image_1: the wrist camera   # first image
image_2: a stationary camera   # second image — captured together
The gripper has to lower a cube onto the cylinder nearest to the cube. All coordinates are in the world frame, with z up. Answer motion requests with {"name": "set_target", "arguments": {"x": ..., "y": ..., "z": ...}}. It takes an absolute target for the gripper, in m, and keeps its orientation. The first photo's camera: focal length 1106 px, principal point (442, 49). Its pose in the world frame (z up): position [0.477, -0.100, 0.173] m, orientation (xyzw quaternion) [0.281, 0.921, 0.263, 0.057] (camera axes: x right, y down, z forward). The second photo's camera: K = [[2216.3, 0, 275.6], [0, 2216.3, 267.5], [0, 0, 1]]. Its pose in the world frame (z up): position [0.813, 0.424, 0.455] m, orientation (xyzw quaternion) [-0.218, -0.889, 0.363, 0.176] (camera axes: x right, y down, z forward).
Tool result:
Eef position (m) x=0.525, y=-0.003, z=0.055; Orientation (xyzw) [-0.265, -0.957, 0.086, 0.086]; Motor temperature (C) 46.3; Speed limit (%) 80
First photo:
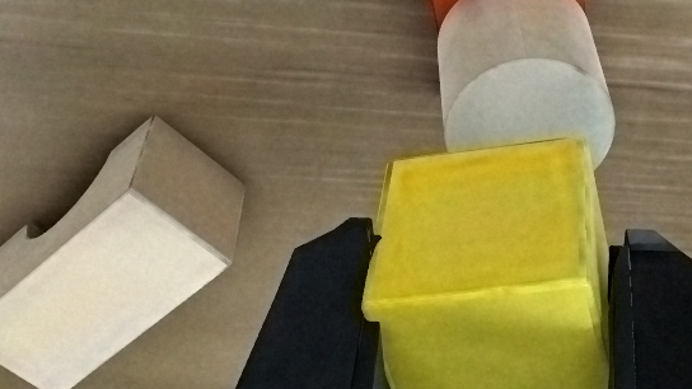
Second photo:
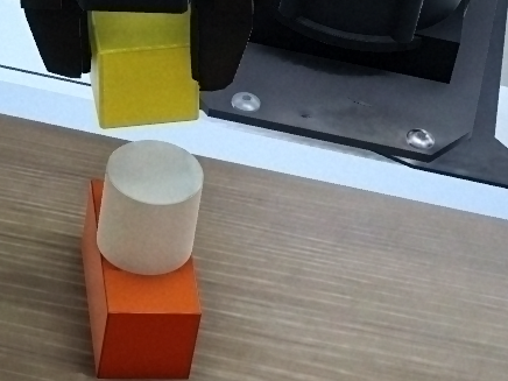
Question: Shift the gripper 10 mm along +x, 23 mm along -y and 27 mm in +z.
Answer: {"name": "set_target", "arguments": {"x": 0.535, "y": -0.026, "z": 0.082}}
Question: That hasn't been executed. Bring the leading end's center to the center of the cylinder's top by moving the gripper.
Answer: {"name": "set_target", "arguments": {"x": 0.521, "y": 0.003, "z": 0.028}}
